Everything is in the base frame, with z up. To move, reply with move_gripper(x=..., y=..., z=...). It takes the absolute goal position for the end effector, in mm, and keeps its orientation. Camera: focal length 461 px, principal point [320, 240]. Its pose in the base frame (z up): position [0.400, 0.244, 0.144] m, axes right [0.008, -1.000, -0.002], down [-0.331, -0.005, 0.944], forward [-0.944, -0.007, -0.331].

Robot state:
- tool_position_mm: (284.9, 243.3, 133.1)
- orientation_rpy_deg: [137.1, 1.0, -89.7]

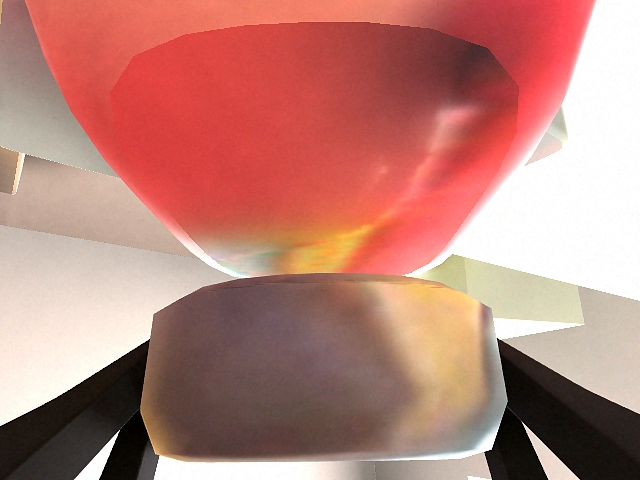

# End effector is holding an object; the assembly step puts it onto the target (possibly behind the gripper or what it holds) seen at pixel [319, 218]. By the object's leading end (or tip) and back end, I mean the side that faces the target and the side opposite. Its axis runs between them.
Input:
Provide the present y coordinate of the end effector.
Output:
243.3 mm
